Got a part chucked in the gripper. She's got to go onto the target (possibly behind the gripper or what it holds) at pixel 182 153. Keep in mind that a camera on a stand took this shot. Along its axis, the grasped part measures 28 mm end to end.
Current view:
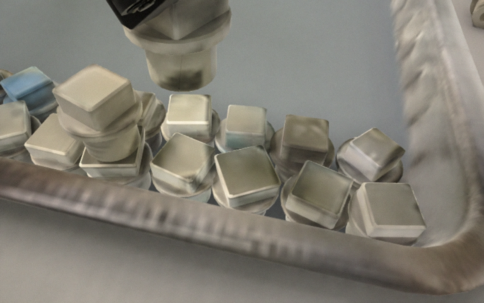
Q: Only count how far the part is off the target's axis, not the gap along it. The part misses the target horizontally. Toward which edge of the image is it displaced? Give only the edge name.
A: right

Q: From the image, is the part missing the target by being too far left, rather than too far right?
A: No

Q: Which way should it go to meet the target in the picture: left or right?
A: Left
